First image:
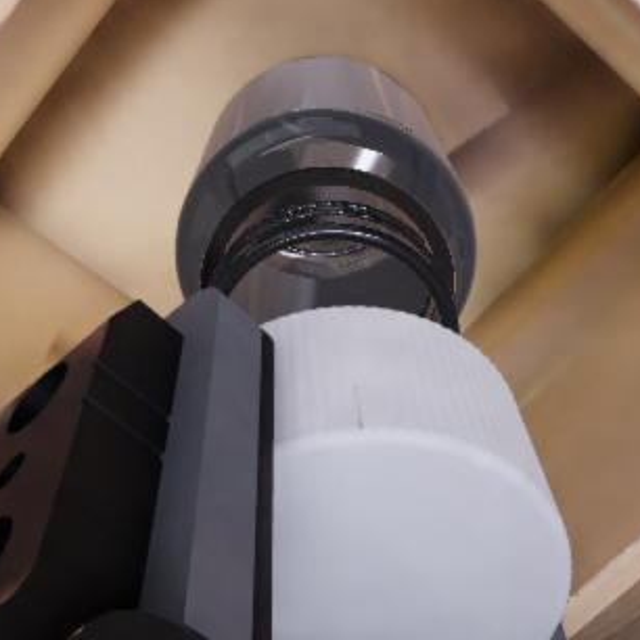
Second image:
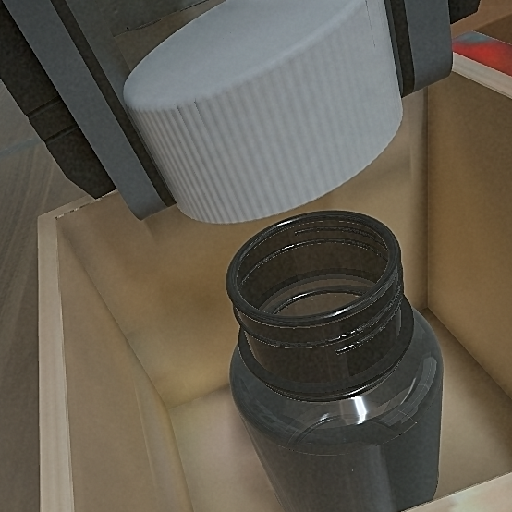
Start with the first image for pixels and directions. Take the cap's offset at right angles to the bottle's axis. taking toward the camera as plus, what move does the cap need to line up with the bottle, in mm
+0.6 mm
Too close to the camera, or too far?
Too far.
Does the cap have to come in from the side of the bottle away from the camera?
Yes
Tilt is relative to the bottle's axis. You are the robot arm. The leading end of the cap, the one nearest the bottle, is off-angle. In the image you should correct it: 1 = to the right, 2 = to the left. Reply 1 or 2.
1
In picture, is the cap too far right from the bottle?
Yes
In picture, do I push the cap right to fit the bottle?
No
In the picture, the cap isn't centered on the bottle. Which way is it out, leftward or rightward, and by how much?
Rightward, 0.7 mm
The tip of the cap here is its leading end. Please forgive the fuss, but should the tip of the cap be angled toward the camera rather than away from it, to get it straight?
No
